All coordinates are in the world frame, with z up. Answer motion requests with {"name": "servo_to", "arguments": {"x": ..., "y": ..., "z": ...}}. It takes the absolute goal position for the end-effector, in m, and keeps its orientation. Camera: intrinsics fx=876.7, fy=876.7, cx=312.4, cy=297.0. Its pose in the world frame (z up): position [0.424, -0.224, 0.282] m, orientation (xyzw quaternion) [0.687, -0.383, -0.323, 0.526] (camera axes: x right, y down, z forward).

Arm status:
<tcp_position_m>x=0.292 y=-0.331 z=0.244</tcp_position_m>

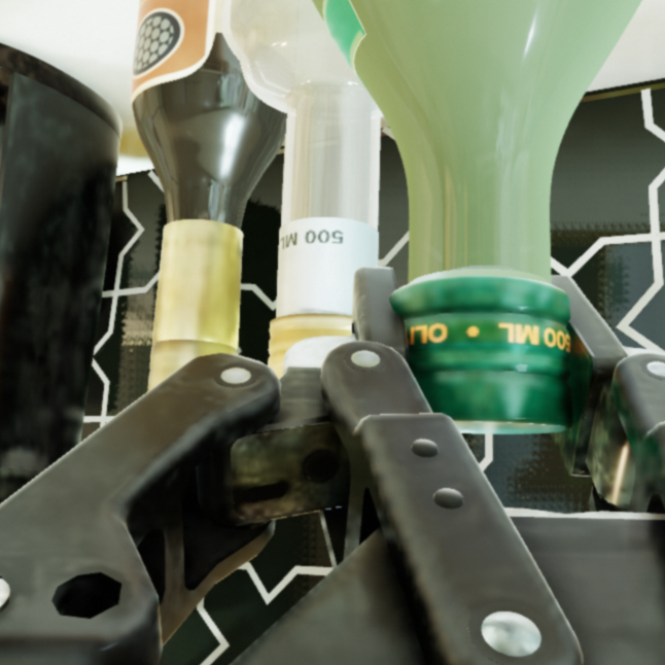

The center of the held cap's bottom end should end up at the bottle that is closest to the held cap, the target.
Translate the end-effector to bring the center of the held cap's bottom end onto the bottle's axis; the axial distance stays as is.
{"name": "servo_to", "arguments": {"x": 0.289, "y": -0.334, "z": 0.244}}
